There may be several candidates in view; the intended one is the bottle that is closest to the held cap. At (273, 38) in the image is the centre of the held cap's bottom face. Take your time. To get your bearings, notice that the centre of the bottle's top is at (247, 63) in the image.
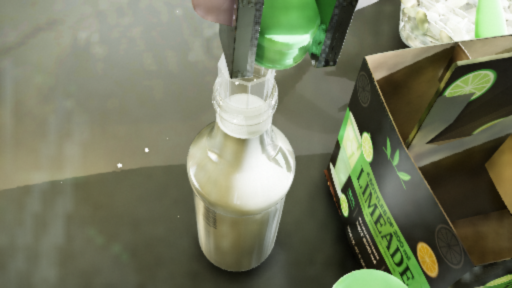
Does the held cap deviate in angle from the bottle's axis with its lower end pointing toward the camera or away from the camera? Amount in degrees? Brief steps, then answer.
Lower end at (273, 38)
10 mm back along its center line: (279, 22)
If it were straight, that would be at (276, 17)
The difference has a component of 4.2 px toward the camera
At about 2.1 px/mm, that's 4.2 / 2.1 = 2.0 mm
Its top leans asin(2.0 / 10) = 12° that way, so its lower end points away from the camera
Answer: Away, 12°
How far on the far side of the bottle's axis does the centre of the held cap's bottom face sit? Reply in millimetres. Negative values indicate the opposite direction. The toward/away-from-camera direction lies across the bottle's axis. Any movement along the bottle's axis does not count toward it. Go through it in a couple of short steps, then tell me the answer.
Lower end at (273, 38), bottle at (247, 63)
Gap along the axis ≈ 4.7 mm
Pushed straight on, it lands at (272, 48)
Its miss has a component of 17.2 px away from the camera
Scale that way ≈ 2.09 px/mm
Offset = 17.2 / 2.09 = 8.2 mm
Answer: 8.2
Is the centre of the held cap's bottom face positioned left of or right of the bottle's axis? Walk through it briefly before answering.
Lower end at (273, 38), bottle at (247, 63)
Gap along the axis ≈ 4.7 mm
Pushed straight on, it lands at (272, 48)
Its miss has a component of 24.1 px right
Scale that way ≈ 2.83 px/mm
Offset = 24.1 / 2.83 = 8.5 mm
Answer: Right
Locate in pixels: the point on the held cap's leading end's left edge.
(238, 33)
